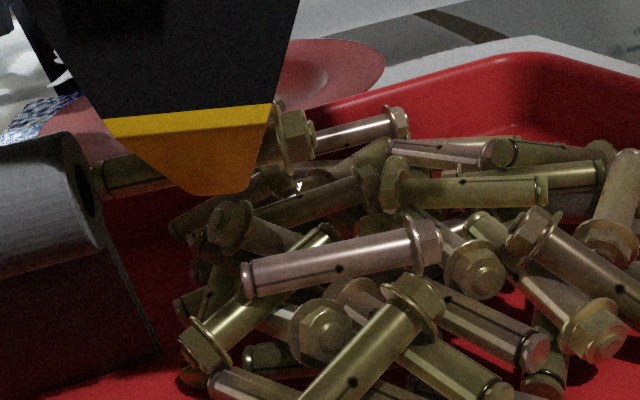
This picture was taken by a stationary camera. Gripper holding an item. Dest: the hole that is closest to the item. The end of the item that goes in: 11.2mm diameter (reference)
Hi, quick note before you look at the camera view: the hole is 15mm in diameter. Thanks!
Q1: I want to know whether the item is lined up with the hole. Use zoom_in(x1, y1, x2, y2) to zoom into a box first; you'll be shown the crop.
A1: zoom_in(60, 130, 170, 240)
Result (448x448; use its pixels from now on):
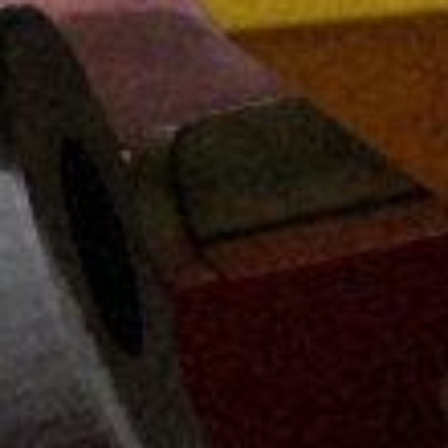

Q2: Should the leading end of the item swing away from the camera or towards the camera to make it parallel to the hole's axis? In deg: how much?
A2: Towards, 11°

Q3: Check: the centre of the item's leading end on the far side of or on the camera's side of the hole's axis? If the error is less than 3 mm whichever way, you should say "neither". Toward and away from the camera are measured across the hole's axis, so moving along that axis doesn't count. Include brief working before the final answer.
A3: Leading end at (160, 210), hole at (102, 247)
Gap along the axis ≈ 3.4 mm
Pushed straight in, it lands at (109, 223)
Its miss has a component of 13.2 px away from the camera
Scale that way ≈ 3.19 px/mm
Offset = 13.2 / 3.19 = 4.1 mm
So: Far side

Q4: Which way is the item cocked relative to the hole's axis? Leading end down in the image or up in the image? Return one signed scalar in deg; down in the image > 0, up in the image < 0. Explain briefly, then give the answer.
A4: Leading end at (160, 210)
10 mm back along its center line: (304, 177)
If it were straight, that would be at (309, 171)
The difference has a component of 5.2 px down in the image
At about 15.04 px/mm, that's 5.2 / 15.04 = 0.3 mm
Its tail end leans asin(0.3 / 10) = 2° that way, so its leading end points up in the image
So: -2
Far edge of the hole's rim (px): (125, 241)
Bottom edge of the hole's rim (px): (136, 359)
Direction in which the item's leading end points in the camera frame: [-0.98, 0.21, 0.06]
